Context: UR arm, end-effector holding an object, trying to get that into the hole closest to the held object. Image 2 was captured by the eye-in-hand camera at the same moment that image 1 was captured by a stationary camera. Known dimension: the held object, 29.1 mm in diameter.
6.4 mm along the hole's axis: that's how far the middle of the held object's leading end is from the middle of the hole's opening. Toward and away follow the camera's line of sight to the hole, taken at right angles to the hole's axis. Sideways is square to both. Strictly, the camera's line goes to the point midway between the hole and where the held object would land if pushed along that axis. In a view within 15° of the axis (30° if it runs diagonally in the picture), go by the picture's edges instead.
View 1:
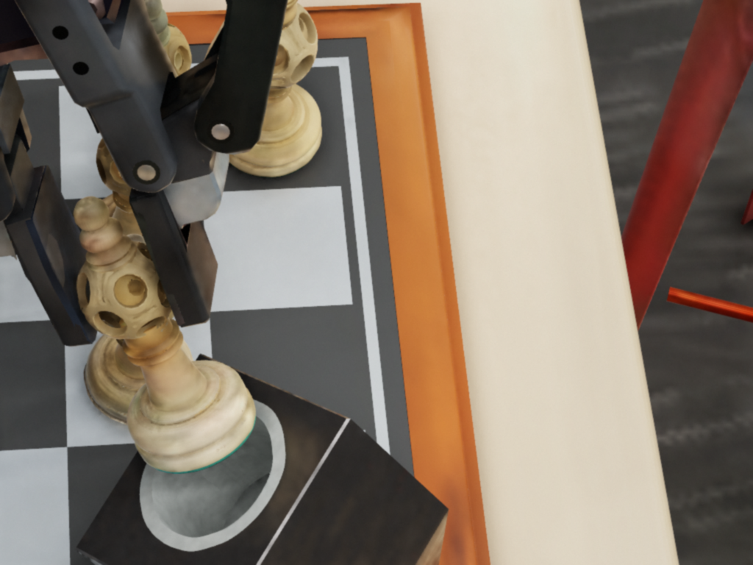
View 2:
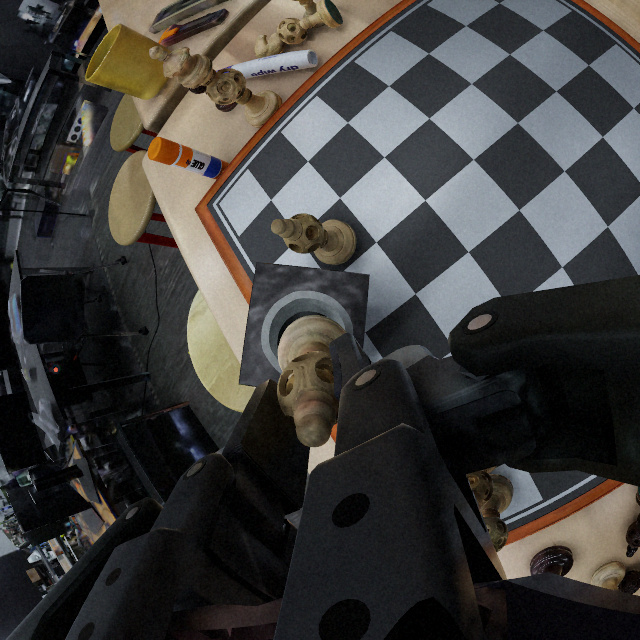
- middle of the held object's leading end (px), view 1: [199, 432]
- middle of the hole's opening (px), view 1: [211, 471]
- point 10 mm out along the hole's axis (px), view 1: [188, 452]
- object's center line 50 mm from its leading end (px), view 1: [121, 266]
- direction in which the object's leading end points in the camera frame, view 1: [0.30, 0.76, 0.57]
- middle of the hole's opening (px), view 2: [307, 335]
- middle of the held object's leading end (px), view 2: [314, 349]
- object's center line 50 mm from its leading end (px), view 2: [313, 403]
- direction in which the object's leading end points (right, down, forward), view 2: [-0.01, -0.20, 0.98]
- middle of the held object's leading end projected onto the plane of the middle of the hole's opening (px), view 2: [314, 350]
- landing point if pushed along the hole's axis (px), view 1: [214, 444]
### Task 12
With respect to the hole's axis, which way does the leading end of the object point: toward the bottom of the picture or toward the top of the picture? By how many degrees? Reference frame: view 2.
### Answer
up, 21°
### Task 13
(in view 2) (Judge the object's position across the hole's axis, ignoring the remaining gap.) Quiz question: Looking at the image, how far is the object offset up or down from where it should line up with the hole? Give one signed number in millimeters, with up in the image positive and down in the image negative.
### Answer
-6.3 mm
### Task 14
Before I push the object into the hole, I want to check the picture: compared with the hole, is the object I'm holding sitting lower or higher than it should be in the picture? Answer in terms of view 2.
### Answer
lower
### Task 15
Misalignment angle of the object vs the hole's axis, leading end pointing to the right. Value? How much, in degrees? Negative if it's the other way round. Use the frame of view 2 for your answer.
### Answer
0
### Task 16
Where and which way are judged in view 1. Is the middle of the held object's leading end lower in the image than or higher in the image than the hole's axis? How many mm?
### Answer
higher, 5.1 mm
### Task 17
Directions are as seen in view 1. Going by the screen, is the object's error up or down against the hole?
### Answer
The error is up on the screen.
